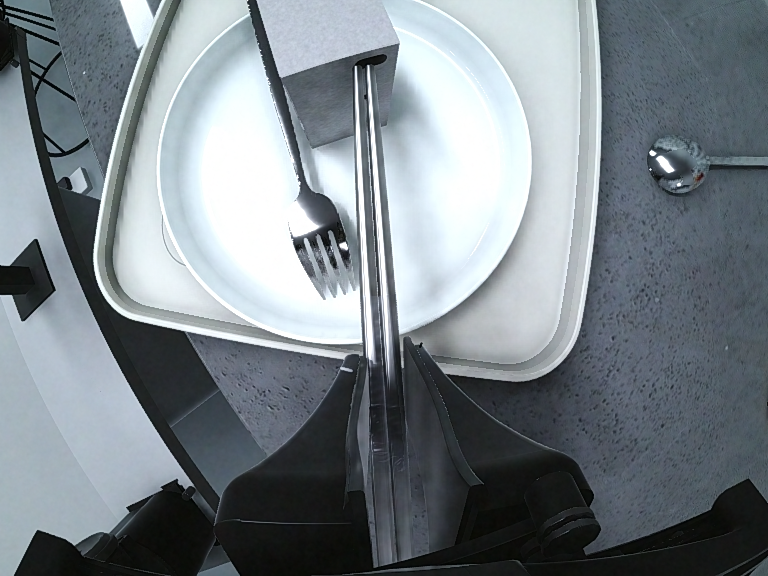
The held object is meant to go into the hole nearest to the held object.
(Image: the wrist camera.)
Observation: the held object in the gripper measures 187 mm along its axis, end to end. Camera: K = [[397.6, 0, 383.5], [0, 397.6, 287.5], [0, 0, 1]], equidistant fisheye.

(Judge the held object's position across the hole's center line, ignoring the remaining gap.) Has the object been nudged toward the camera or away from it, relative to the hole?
Toward it

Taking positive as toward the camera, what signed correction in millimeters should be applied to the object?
-2.1 mm

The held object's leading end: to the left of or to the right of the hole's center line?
Left

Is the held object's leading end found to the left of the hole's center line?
Yes

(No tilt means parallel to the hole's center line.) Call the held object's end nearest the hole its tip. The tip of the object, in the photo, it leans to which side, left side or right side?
right

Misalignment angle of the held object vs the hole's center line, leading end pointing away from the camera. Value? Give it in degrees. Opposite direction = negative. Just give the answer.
2.0
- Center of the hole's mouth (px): (370, 61)
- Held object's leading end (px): (363, 66)
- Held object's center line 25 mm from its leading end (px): (367, 135)
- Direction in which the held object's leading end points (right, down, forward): [-0.06, -1.00, -0.06]
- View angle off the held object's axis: 61.6°
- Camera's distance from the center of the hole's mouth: 13.8 cm
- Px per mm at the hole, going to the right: 3.0
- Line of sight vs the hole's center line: 62.1°
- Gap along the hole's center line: 1.7 mm
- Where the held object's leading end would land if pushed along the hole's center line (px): (361, 62)
